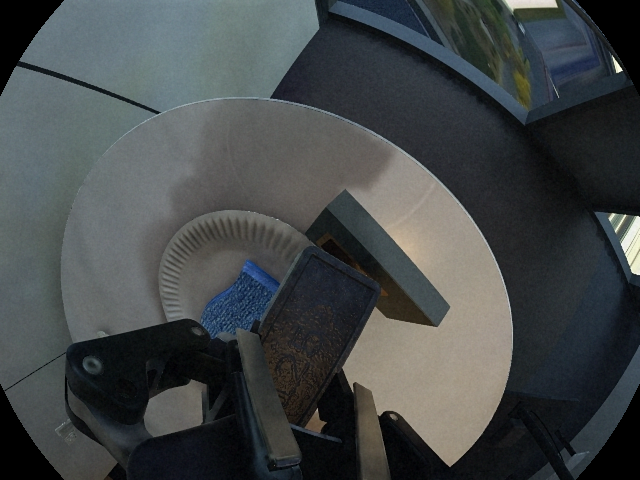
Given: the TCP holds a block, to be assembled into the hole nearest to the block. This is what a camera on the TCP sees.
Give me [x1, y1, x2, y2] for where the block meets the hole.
[160, 150, 480, 470]
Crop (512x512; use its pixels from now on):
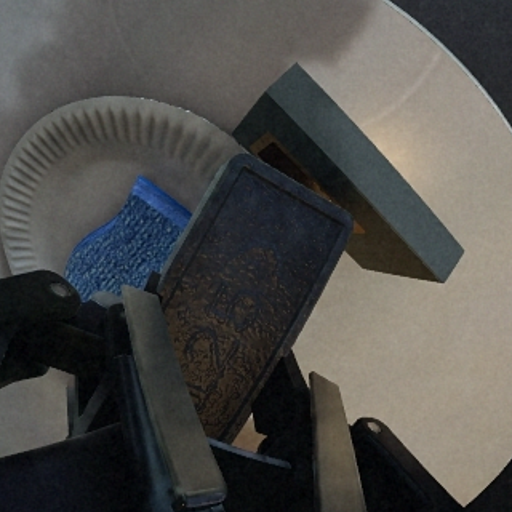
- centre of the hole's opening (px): (303, 187)
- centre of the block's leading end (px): (289, 186)
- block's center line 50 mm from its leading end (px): (224, 304)
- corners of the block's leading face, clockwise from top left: (229, 160), (243, 148), (357, 216), (324, 215)
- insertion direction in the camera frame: [0.68, -0.67, 0.30]
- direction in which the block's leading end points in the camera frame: [0.48, -0.84, 0.25]
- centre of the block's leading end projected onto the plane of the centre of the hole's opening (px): (310, 163)

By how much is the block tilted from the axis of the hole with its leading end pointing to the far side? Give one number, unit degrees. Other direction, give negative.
-5

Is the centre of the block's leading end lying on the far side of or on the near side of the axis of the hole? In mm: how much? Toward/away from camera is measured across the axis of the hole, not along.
Can't tell exactly from this view: probably between 37.0 mm to the near side and 27.0 mm to the near side. I'd look again from closer, or from another side.

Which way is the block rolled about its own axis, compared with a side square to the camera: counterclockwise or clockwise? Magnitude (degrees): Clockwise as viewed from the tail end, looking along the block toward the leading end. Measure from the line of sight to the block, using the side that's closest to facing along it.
clockwise, 14°
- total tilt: 16°
